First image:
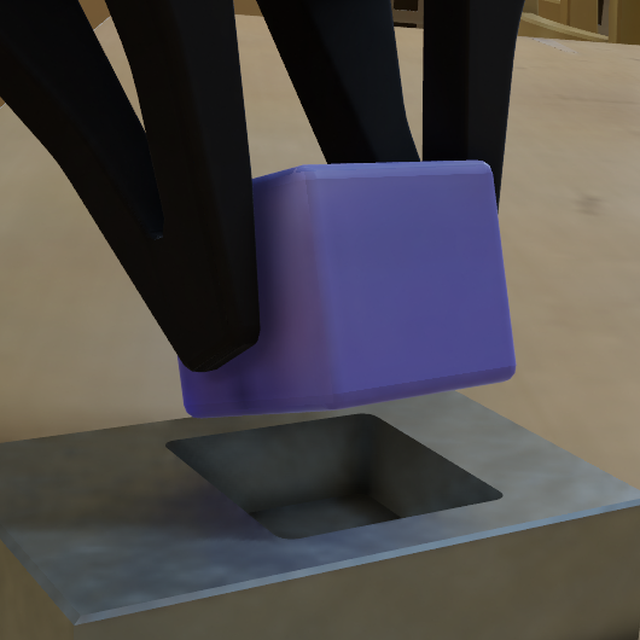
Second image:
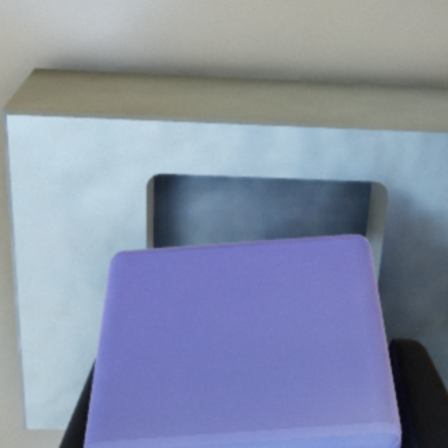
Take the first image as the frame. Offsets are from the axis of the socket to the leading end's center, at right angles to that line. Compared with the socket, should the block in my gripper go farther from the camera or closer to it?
It should go closer to the camera.

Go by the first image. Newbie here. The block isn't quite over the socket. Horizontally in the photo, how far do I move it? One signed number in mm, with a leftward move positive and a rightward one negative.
+2 mm

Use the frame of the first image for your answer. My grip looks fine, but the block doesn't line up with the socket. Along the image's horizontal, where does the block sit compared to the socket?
To the right of it.

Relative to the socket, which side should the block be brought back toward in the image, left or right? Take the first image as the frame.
Left

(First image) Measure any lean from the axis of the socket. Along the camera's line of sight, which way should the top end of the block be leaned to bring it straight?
Toward the camera

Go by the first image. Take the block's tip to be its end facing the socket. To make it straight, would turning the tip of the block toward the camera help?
No

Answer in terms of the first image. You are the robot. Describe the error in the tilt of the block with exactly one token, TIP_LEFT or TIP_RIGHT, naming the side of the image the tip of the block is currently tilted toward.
TIP_RIGHT

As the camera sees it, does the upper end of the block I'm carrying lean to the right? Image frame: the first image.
No

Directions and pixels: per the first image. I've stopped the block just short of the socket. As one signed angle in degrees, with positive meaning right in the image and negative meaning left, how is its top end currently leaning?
-11°
